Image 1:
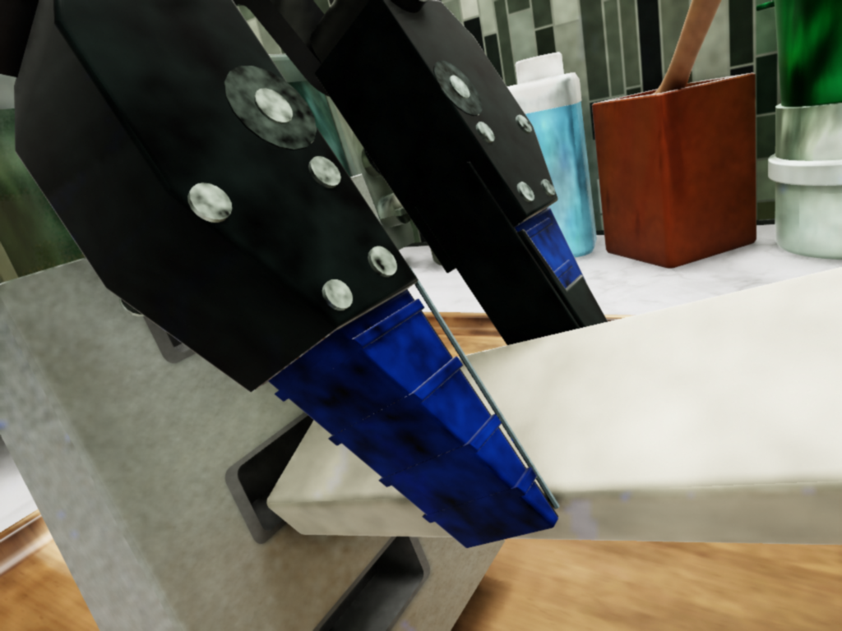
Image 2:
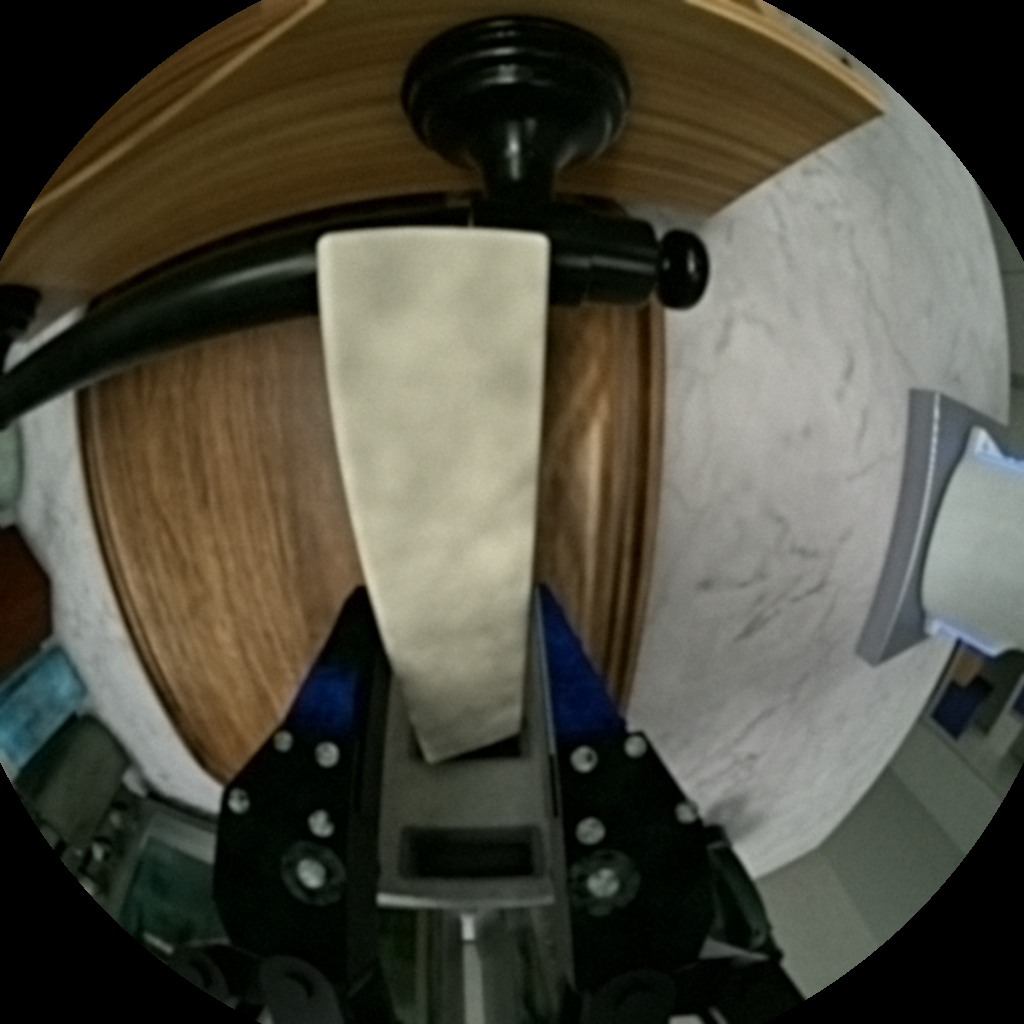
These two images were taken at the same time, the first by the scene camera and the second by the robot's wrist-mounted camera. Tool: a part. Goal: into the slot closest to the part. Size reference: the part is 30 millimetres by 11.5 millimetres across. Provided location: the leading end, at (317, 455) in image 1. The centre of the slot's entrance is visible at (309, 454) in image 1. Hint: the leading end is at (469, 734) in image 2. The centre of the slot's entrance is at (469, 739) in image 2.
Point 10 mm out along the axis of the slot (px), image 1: (341, 453)
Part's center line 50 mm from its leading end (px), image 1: (524, 431)
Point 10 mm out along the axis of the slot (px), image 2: (466, 723)
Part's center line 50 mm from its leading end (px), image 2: (455, 632)
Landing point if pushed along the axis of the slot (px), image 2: (469, 739)
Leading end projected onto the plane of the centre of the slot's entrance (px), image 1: (308, 455)
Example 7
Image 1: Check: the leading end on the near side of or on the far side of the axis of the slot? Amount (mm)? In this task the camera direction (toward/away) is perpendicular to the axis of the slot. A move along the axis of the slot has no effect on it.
0.0 mm
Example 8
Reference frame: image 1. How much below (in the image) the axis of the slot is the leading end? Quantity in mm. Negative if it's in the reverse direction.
0.3
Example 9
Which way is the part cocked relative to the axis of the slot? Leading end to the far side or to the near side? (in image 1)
Far side
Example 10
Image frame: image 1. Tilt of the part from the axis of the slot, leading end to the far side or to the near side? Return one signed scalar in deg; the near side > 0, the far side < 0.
-3
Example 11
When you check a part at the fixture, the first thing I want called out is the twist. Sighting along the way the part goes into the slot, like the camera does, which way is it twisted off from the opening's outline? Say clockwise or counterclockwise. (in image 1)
counterclockwise
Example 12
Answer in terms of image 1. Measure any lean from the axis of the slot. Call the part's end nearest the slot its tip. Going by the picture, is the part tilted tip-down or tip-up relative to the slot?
tip-down
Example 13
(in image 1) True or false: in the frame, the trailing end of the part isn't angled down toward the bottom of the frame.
True
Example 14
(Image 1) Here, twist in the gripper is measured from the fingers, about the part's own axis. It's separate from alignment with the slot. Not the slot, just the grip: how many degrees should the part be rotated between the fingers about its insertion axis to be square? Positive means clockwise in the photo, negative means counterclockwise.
22°
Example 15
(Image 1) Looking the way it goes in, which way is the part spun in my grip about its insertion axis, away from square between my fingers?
Counterclockwise
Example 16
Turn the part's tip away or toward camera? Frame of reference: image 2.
toward
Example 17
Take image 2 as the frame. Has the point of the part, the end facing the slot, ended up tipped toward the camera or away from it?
Away from it
